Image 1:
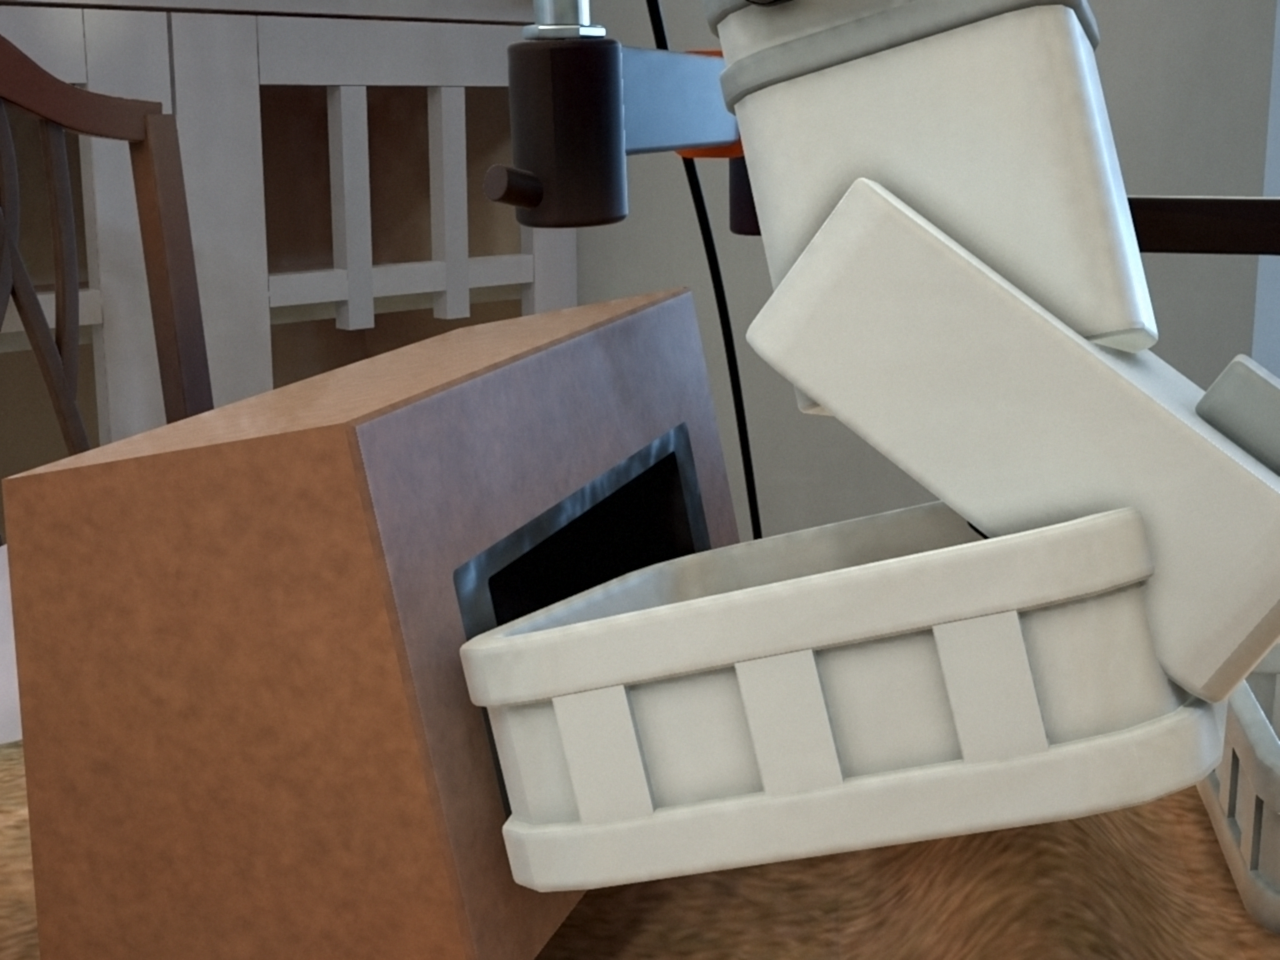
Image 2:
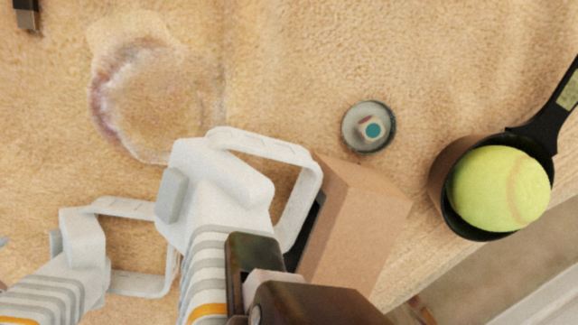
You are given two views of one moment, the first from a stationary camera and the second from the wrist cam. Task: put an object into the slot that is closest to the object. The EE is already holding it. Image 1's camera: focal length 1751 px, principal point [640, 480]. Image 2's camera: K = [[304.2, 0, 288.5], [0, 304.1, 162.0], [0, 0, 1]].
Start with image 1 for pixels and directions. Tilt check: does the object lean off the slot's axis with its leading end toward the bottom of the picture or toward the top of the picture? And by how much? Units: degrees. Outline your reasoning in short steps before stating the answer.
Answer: Leading end at [579, 706]
50 mm back along its center line: [970, 633]
If it were straight, that would be at [978, 667]
The difference has a component of 34.3 px toward the top of the picture
At about 8.73 px/mm, that's 34.3 / 8.73 = 3.9 mm
Its tail end leans asin(3.9 / 50) = 4° that way, so its leading end points toward the bottom of the picture
=> down, 4°
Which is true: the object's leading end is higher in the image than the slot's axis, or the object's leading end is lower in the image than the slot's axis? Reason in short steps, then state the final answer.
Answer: Leading end at [579, 706], slot at [615, 604]
Gap along the axis ≈ 4.2 mm
Pushed straight in, it lands at [548, 709]
Its miss has a component of 96.6 px toward the bottom of the picture
Scale that way ≈ 7.52 px/mm
Offset = 96.6 / 7.52 = 12.8 mm
=> lower
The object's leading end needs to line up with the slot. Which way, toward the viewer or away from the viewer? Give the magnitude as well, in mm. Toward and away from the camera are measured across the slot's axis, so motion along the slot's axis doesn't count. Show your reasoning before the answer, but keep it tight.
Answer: Image 1: leading end at [579, 706], slot at [615, 604]
Image 2: leading end at [301, 204], slot at [295, 245]
Let g be the gap along the axis, d the offset away from image 1's camera, and s the offset downward in image 1
s ≈ 12.8 mm
In image 1 it looks -5.9 mm out along the axis: 0.93 g + 0.36 d - 0.01 s = -5.9
In image 2 it looks -28.3 mm across the axis (down is positive): 0.7 d - 0.71 s = -28.3
Solving: g = 4.4 mm, d = -27.4 mm
=> away, 27.4 mm
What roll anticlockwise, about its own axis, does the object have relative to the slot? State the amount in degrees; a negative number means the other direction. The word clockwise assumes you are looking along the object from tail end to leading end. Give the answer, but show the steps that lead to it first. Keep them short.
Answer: Across its leading end, its midline runs from [554, 602] to [604, 810]
Matched to the slot, that would run from [549, 605] to [609, 806]
So it's rolled about 7° clockwise
=> -7
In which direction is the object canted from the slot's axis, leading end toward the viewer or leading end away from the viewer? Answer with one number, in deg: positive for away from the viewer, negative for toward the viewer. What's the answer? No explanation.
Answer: 1
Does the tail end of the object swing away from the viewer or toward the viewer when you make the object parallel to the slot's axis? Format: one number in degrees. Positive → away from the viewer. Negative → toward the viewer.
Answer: 1
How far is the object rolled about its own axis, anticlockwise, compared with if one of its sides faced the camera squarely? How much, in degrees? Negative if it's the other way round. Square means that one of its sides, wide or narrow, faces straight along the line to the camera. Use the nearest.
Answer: 8
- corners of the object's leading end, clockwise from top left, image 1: [447, 646], [637, 568], [681, 752], [504, 886]
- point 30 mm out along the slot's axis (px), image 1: [820, 580]
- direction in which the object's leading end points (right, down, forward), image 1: [-0.91, 0.21, 0.35]
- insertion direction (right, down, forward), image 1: [-0.93, 0.13, 0.34]
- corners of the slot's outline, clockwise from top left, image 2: [307, 188], [320, 206], [282, 304], [274, 277]
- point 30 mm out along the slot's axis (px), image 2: [255, 238]
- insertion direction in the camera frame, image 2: [0.92, 0.24, 0.31]
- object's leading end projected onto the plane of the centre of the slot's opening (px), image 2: [306, 205]
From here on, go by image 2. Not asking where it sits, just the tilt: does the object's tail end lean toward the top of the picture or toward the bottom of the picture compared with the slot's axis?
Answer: down
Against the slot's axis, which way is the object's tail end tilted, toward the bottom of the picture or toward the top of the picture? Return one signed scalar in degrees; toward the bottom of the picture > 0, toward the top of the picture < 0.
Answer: 2
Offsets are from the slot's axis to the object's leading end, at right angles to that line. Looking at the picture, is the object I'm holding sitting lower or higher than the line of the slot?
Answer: higher
